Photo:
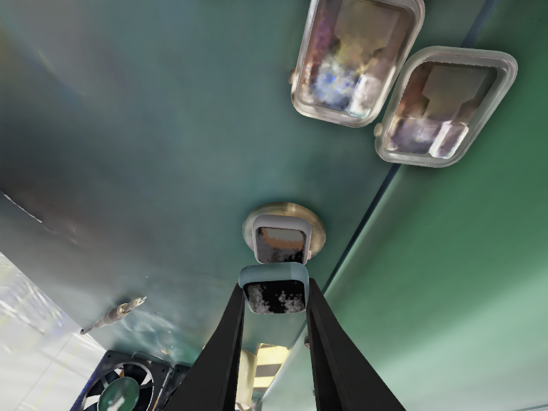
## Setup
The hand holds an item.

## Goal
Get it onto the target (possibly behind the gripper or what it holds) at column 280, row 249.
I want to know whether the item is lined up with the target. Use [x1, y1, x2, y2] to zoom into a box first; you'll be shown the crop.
[220, 200, 340, 320]
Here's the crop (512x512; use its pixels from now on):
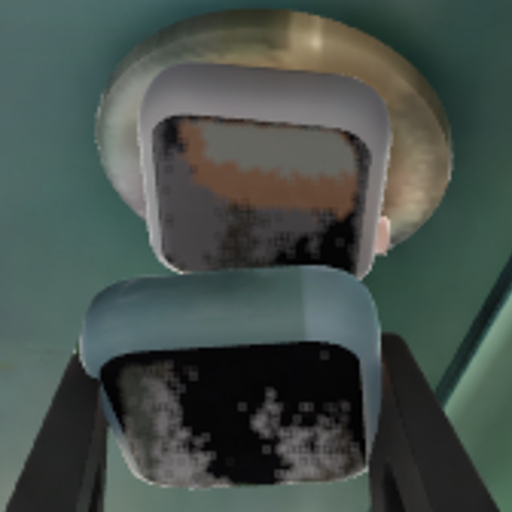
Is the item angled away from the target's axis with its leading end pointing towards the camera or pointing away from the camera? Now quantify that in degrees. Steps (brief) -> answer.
If it were straight, the item would be seen about 60° from end-on
It's seen about 61° from end-on
Its rear end leans 61 - 60 = 1° away from the camera, so its leading end points towards the camera
Answer: 1 degree towards
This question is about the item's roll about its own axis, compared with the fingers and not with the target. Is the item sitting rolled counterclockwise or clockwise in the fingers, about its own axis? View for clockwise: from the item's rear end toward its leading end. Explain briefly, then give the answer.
Across its leading end, its midline runs from (109, 366) to (376, 351)
Square in the fingers, that would run from (106, 355) to (374, 362)
So it's rolled about 10° counterclockwise
Answer: Counterclockwise
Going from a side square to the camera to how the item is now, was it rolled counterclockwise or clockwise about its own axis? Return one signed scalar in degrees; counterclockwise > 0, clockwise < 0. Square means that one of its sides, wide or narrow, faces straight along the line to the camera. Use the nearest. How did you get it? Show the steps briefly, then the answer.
Across its leading end, its midline runs from (109, 366) to (376, 351)
Square to the camera, that would run from (107, 359) to (375, 359)
So it's rolled about 7° counterclockwise
Answer: 7
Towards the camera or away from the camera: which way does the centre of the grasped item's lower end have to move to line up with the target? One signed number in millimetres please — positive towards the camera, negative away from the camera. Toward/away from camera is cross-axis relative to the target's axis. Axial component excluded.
3.8
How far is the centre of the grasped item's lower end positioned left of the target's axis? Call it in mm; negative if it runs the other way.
-0.5
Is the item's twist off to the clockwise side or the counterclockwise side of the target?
counterclockwise
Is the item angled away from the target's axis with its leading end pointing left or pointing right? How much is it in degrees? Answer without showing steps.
8 degrees left
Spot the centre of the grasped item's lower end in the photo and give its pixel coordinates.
(241, 359)
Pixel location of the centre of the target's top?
(258, 212)
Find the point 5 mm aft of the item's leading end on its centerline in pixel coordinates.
(241, 394)
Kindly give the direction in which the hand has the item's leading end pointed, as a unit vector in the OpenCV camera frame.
[0.00, -0.66, 0.75]
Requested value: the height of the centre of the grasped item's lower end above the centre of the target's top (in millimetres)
22.2
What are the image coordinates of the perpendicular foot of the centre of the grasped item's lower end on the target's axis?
(239, 343)
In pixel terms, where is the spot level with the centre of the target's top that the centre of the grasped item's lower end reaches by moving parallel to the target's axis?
(259, 228)
